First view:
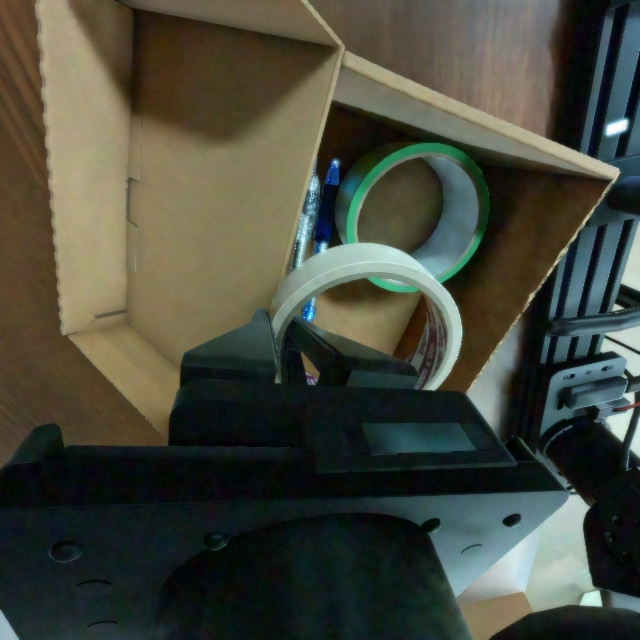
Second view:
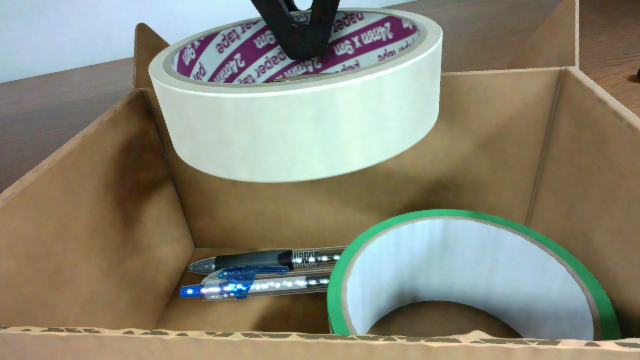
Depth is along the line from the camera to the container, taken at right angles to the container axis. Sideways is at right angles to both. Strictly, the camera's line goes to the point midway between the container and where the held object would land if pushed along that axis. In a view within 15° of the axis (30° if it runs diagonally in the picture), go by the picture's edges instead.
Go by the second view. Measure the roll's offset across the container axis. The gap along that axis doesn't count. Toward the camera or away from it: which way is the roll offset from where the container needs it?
Away
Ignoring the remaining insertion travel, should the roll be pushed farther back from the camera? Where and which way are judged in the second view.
No.
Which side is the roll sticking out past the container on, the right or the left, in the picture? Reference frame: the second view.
left
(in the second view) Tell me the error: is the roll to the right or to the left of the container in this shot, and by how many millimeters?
To the left, 5.4 millimeters
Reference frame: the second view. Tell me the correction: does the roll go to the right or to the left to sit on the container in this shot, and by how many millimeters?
To the right, 5.4 millimeters
